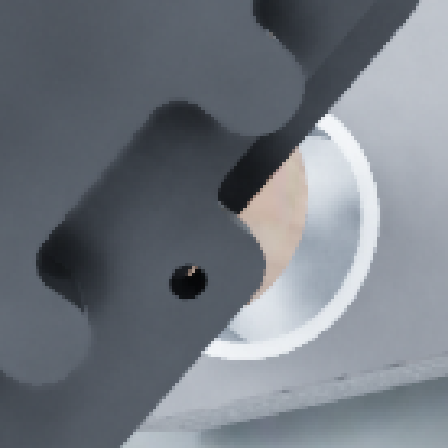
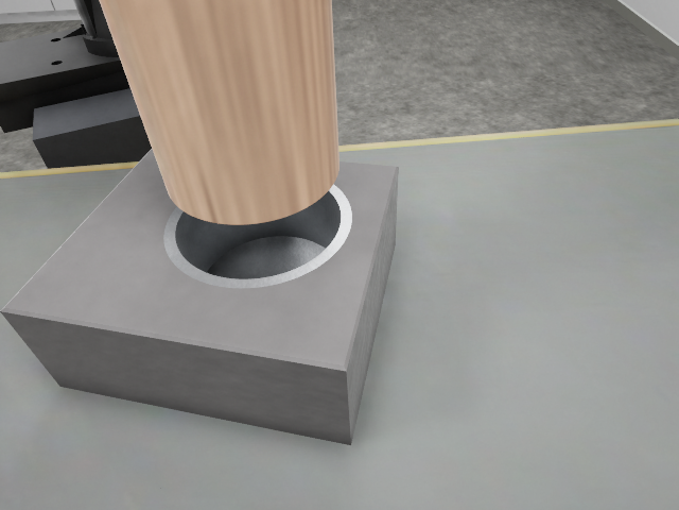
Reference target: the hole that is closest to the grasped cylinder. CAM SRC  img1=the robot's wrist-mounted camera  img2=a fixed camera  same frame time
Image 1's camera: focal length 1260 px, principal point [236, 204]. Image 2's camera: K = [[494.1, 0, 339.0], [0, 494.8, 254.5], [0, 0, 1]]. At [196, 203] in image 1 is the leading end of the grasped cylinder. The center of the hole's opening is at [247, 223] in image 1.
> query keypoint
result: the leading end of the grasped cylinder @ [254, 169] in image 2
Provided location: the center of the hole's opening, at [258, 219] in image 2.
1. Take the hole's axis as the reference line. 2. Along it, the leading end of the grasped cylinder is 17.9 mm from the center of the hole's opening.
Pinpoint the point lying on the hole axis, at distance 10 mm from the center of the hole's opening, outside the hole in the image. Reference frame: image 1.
[226, 214]
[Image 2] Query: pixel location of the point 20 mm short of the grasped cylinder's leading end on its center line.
[239, 95]
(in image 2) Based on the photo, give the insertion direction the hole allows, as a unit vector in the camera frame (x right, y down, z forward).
[0.05, 0.72, 0.69]
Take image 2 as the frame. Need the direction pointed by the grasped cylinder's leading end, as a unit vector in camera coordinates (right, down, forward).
[0.04, 0.71, 0.70]
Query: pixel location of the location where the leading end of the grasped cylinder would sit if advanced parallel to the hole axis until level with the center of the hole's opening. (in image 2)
[264, 223]
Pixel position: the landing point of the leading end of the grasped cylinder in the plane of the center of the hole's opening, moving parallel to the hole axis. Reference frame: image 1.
[235, 219]
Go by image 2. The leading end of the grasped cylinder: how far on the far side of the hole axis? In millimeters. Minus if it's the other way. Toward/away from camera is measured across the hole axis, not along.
-2
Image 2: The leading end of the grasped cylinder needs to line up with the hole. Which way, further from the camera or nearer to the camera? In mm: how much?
2 mm further
